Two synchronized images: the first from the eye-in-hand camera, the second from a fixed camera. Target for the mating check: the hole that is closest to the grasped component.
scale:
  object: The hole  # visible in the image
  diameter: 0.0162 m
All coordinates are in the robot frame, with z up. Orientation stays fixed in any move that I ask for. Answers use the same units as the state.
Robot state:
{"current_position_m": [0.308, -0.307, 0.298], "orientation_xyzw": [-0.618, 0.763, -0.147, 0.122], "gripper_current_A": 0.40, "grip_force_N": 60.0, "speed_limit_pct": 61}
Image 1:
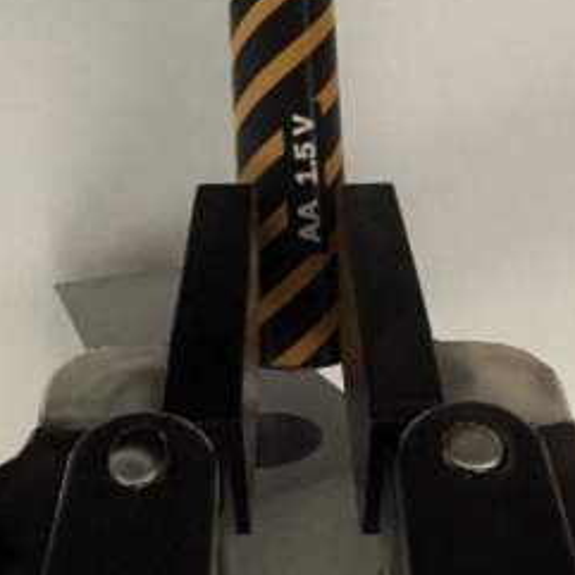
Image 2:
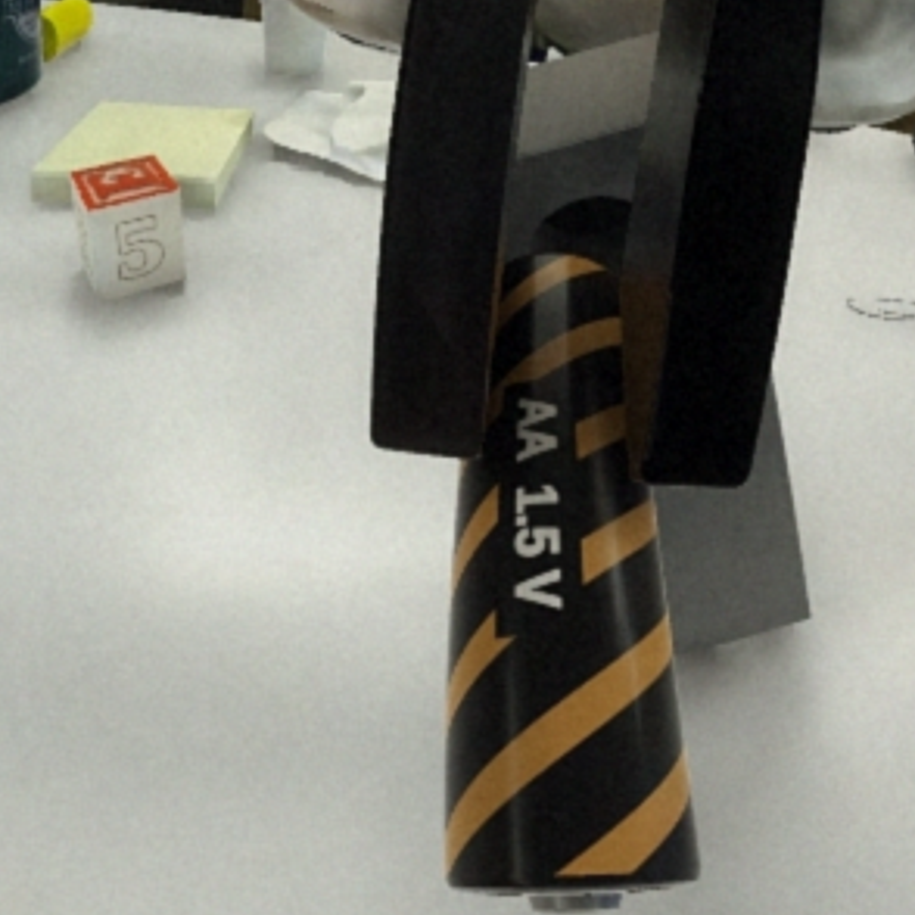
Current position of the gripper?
[0.308, -0.307, 0.298]
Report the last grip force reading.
60.0 N
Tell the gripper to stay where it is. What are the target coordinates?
[0.308, -0.307, 0.298]
